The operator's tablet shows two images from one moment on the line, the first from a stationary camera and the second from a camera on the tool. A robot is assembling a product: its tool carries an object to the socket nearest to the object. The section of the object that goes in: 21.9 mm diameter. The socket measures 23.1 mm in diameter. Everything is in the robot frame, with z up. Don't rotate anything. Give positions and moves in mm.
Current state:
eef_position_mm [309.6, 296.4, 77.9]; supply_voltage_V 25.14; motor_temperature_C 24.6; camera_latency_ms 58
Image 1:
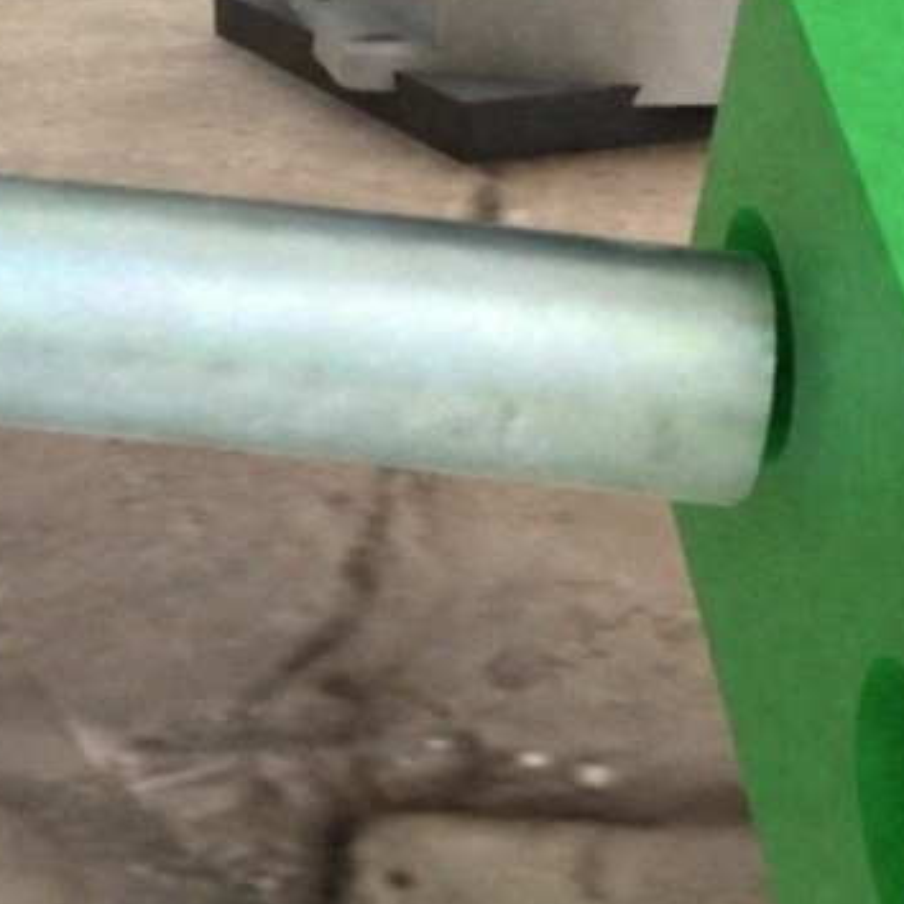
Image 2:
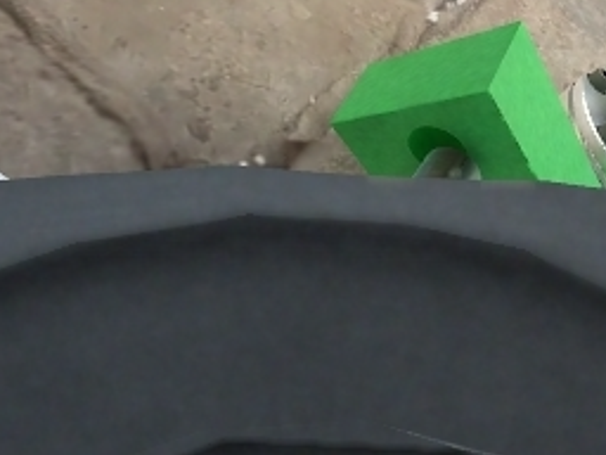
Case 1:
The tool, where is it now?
[309.6, 296.4, 77.9]
